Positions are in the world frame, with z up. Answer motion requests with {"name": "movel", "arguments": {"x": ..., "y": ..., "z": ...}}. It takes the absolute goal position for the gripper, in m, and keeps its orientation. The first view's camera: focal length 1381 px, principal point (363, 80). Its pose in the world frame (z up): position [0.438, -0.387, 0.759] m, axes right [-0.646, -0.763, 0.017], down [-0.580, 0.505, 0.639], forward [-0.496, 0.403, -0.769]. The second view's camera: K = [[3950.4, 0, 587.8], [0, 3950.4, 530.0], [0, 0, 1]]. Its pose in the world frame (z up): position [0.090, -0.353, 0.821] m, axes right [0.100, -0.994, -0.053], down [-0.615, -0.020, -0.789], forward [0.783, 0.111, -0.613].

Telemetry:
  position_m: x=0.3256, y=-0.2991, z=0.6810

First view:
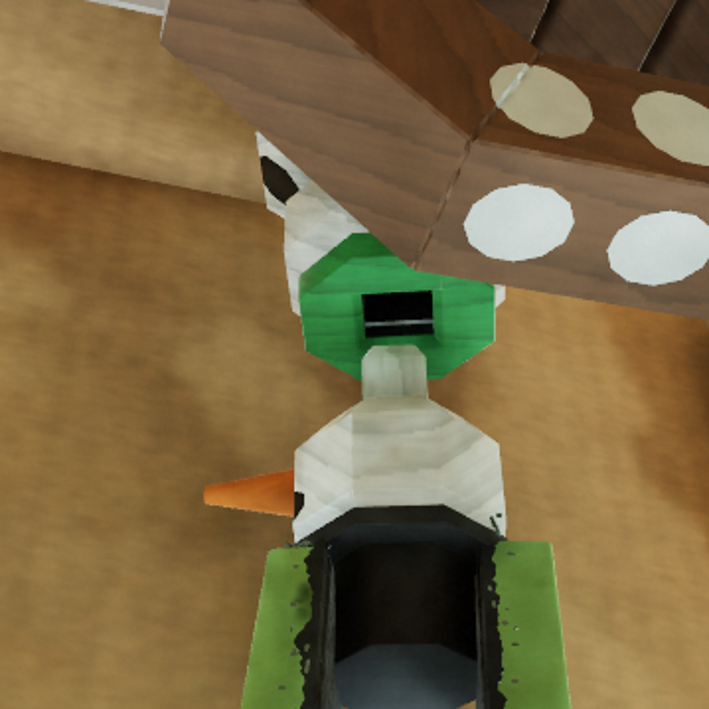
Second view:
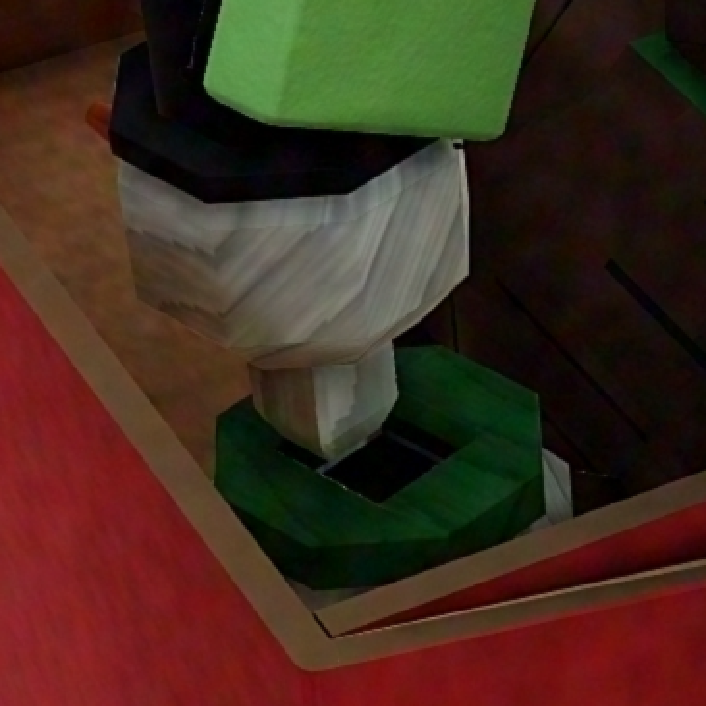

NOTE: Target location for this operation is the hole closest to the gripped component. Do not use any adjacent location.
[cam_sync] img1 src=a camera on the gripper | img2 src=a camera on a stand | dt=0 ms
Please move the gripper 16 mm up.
{"name": "movel", "arguments": {"x": 0.3256, "y": -0.2991, "z": 0.6970}}
